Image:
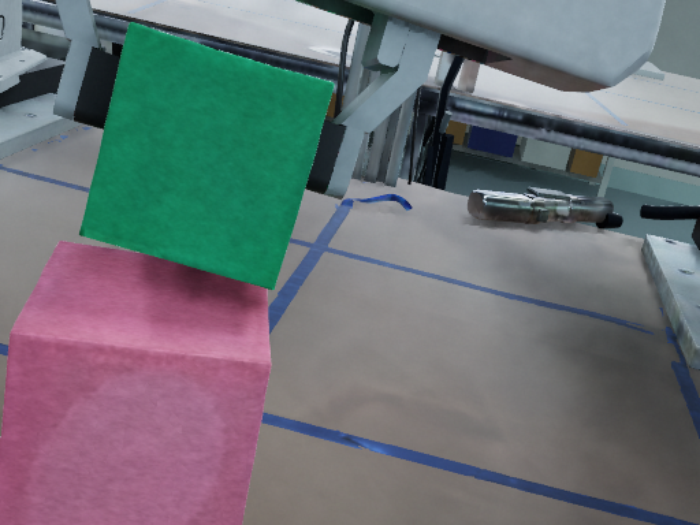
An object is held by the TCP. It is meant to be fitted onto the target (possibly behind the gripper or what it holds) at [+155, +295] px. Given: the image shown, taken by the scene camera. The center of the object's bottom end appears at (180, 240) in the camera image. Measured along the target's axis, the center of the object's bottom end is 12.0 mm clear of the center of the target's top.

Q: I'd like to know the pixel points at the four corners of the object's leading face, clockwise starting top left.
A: (99, 196), (261, 243), (275, 291), (78, 235)
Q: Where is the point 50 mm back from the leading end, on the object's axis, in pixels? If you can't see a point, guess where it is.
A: (238, 51)
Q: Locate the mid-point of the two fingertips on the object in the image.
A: (199, 162)
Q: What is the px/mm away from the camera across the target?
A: 1.6
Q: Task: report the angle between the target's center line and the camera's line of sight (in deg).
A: 67 degrees
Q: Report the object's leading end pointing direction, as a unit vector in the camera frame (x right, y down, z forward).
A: [-0.32, 0.93, 0.18]
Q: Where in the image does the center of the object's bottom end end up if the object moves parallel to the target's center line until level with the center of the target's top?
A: (174, 282)
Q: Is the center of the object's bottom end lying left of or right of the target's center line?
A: Right
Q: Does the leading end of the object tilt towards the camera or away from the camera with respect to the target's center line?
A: Towards
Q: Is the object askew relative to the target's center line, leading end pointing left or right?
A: Left
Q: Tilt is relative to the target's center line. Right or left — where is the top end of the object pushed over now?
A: It is pushed over to the right.
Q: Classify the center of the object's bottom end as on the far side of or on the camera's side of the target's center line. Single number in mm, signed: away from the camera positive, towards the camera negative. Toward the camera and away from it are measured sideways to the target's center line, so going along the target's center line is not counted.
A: +10
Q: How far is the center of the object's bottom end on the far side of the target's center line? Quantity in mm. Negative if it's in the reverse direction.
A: +10
